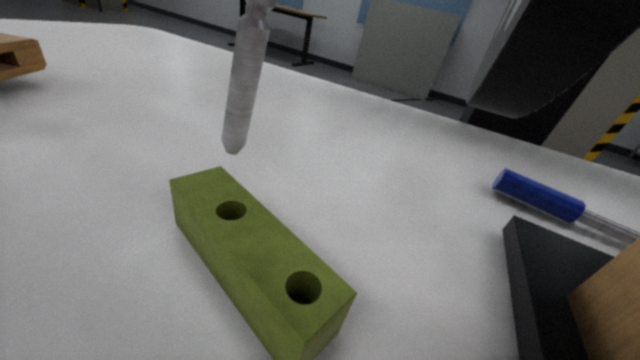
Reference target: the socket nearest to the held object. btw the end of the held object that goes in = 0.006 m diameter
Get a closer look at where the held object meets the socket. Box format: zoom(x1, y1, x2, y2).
zoom(80, 0, 380, 300)
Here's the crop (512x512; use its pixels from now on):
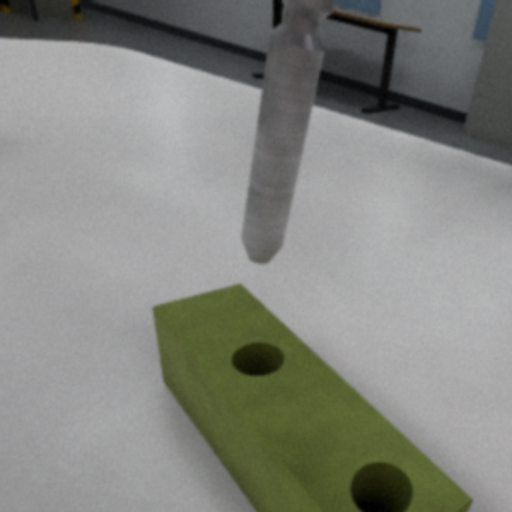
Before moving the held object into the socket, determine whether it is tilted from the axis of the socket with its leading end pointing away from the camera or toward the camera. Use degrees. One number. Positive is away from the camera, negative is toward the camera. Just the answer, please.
6
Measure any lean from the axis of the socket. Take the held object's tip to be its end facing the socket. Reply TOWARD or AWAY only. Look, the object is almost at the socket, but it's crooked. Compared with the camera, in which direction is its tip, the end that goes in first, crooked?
AWAY
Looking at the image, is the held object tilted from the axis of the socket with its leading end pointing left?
yes
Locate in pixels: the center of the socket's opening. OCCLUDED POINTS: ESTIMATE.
(258, 358)
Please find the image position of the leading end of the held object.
(259, 258)
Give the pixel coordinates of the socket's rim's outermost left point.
(231, 359)
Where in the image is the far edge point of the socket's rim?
(258, 342)
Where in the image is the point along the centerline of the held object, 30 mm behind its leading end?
(297, 45)
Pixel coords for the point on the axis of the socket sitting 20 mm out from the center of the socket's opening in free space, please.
(259, 260)
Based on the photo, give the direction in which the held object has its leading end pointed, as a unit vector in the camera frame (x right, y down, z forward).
[-0.34, 0.74, 0.58]
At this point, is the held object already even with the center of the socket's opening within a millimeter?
no
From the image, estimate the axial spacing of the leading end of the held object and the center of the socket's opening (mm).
20.4 mm
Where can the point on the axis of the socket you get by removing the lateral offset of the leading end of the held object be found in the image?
(259, 258)
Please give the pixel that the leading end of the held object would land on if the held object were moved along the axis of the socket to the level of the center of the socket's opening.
(258, 359)
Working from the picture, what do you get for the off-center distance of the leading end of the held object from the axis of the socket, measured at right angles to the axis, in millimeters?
0.2 mm
